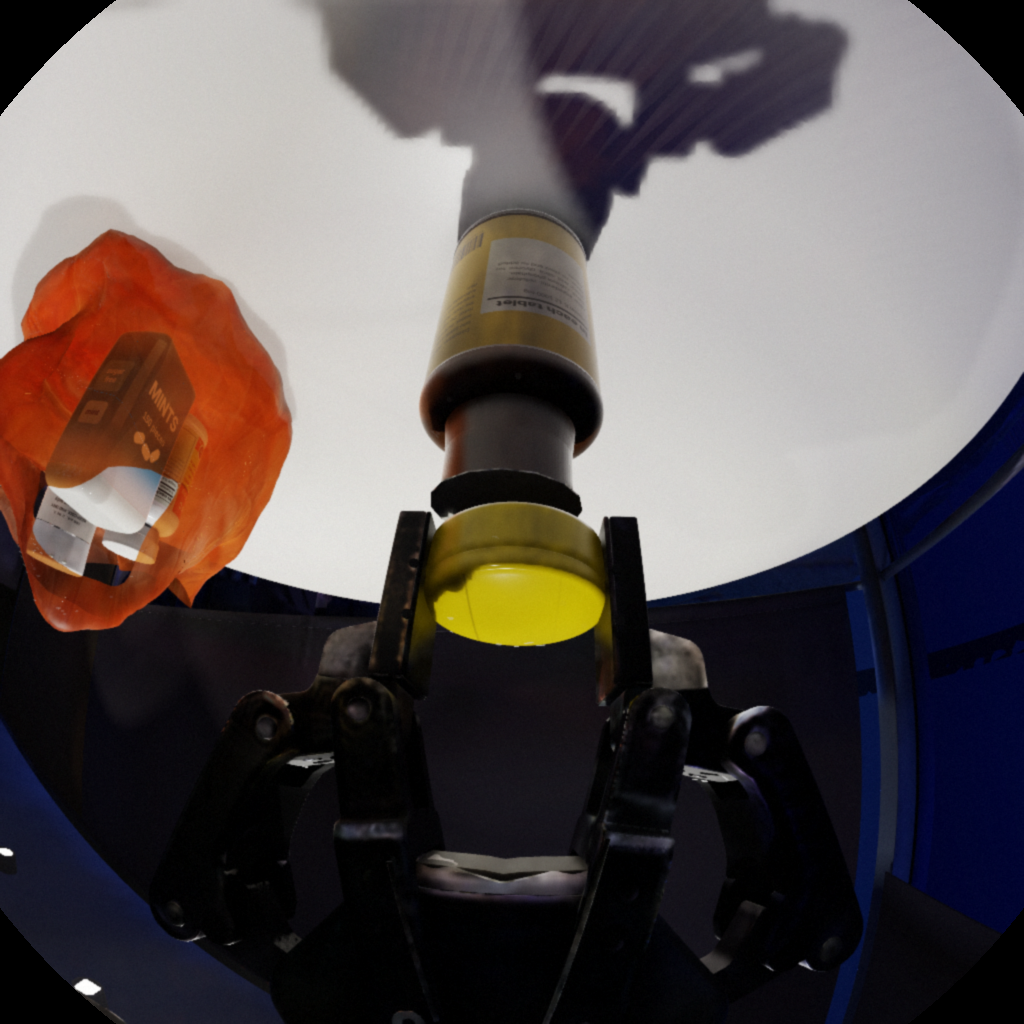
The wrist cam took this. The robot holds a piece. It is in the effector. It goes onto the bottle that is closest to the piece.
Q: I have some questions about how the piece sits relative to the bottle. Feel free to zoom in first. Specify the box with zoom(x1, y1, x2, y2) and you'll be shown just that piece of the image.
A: zoom(390, 310, 740, 660)
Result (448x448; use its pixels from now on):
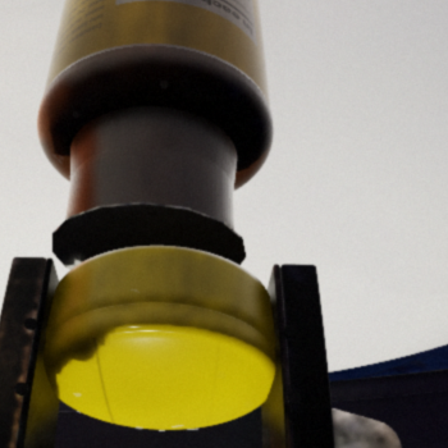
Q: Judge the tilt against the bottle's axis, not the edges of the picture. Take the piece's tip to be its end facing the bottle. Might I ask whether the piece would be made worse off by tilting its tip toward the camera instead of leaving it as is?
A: No
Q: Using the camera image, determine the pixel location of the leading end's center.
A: (162, 316)
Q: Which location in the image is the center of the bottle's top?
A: (148, 254)
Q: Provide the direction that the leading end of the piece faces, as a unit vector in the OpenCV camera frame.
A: [0.04, -0.78, 0.62]
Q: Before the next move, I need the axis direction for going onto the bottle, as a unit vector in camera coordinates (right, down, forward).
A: [0.04, -0.90, 0.43]
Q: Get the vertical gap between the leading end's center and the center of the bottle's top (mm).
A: 12.0
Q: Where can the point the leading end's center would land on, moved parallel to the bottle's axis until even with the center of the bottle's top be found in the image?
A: (164, 256)
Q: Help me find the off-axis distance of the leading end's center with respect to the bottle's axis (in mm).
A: 3.1
